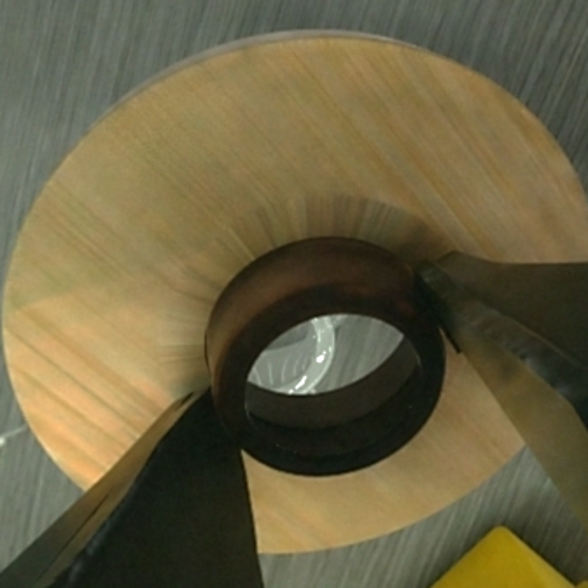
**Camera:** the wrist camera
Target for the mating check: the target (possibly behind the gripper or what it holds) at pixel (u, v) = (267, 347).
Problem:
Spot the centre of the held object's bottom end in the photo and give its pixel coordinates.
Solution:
[312, 307]
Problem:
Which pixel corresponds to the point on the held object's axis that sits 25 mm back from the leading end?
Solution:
[333, 383]
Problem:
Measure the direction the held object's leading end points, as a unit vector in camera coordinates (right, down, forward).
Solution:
[-0.15, -0.34, 0.93]
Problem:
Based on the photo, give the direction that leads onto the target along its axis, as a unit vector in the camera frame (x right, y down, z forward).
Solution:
[-0.13, -0.22, 0.97]
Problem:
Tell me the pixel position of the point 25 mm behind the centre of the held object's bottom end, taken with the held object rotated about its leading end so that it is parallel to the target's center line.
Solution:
[331, 367]
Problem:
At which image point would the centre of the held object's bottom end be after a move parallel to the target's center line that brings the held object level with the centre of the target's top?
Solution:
[306, 287]
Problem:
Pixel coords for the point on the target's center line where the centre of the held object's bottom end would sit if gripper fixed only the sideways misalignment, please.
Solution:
[270, 372]
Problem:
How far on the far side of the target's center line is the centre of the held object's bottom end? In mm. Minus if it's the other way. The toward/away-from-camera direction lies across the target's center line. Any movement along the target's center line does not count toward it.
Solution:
-14
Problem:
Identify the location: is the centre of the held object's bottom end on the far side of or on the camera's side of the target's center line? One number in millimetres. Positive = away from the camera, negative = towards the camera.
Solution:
-14
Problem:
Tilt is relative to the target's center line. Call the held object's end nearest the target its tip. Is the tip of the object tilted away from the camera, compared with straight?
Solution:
No
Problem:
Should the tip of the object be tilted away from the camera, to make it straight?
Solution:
Yes
